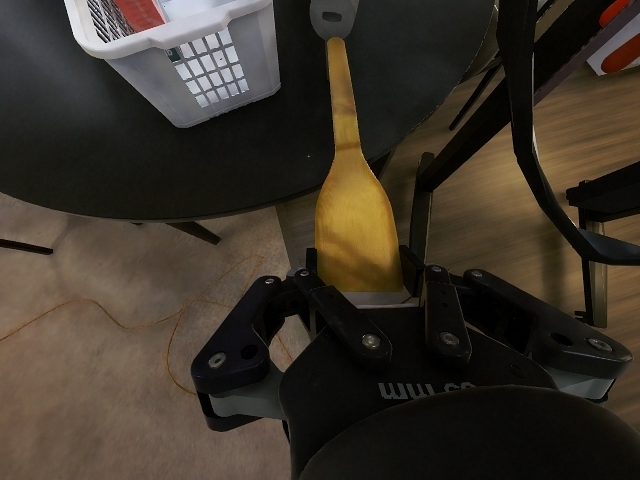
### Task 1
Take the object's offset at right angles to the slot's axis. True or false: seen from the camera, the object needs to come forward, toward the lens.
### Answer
True
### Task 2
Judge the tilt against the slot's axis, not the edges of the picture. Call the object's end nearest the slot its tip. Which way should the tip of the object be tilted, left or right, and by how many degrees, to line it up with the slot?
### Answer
Right, 11 degrees
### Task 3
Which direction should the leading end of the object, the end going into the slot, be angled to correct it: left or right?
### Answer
right
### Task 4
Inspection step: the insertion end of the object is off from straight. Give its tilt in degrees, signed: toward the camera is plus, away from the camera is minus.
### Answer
-12°
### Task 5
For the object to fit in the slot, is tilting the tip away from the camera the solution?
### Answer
No
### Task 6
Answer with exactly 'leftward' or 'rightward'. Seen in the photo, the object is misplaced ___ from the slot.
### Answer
rightward
